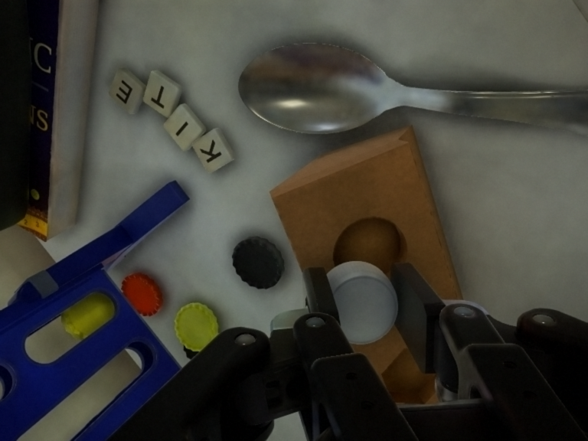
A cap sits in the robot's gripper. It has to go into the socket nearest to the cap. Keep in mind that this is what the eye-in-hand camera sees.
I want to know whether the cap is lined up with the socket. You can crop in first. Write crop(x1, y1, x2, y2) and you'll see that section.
crop(240, 130, 460, 350)
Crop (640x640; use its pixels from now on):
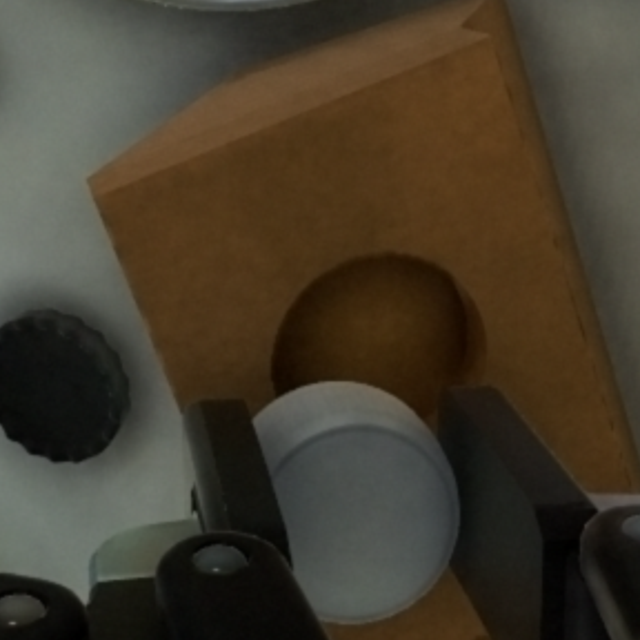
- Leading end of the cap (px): [333, 488]
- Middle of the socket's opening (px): [380, 360]
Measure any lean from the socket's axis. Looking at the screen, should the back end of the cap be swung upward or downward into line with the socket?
downward
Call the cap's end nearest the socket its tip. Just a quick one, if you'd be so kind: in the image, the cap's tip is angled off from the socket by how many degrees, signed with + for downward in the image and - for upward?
+5°
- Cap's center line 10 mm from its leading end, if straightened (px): [354, 522]
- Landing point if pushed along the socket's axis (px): [306, 443]
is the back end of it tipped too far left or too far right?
left
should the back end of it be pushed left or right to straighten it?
right
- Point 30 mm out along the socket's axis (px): [452, 442]
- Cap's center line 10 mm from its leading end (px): [350, 516]
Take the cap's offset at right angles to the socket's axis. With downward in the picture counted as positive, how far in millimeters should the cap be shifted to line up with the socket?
-11.5 mm
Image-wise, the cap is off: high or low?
Low
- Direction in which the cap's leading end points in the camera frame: [-0.07, -0.16, 0.98]
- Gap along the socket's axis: 1.56 cm
